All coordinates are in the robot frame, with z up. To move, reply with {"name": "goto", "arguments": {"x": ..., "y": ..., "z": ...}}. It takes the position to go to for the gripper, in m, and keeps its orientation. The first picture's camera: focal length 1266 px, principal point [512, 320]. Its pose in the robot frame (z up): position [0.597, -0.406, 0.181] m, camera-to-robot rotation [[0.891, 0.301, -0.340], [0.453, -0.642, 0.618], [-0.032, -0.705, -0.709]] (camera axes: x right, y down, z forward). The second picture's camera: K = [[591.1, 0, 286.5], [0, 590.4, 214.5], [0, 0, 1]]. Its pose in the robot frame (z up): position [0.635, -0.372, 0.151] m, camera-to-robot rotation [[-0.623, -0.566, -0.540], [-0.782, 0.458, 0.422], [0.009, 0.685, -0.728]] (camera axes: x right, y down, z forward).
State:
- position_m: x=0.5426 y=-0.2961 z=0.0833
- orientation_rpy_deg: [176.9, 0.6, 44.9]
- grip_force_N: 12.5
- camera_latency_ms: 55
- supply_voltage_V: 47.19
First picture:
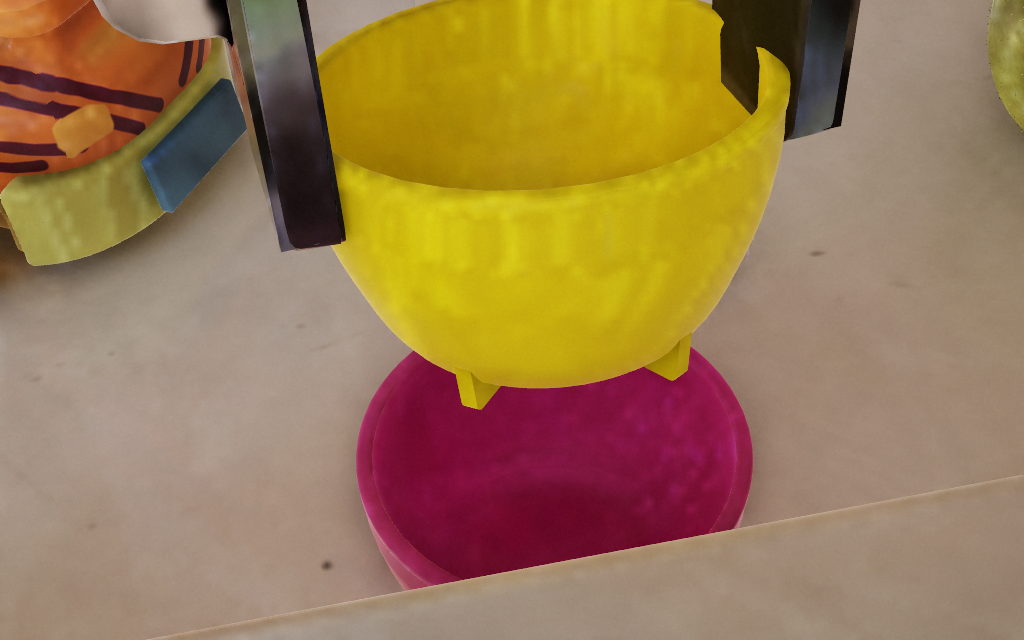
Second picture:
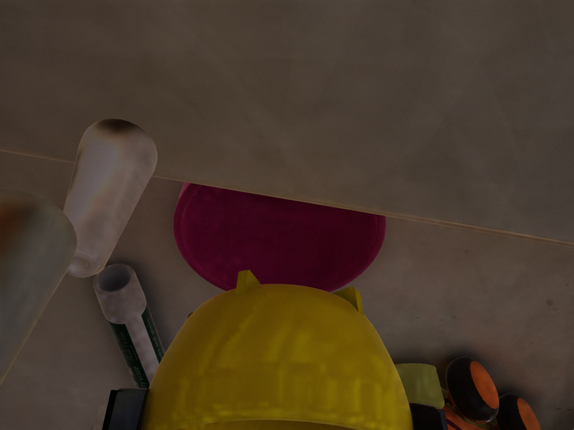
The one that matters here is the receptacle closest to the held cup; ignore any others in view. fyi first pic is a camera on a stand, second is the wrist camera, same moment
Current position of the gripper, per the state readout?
x=0.5426 y=-0.2961 z=0.0833
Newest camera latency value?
55 ms
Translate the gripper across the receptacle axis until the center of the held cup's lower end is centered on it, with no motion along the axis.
{"name": "goto", "arguments": {"x": 0.5424, "y": -0.2959, "z": 0.0833}}
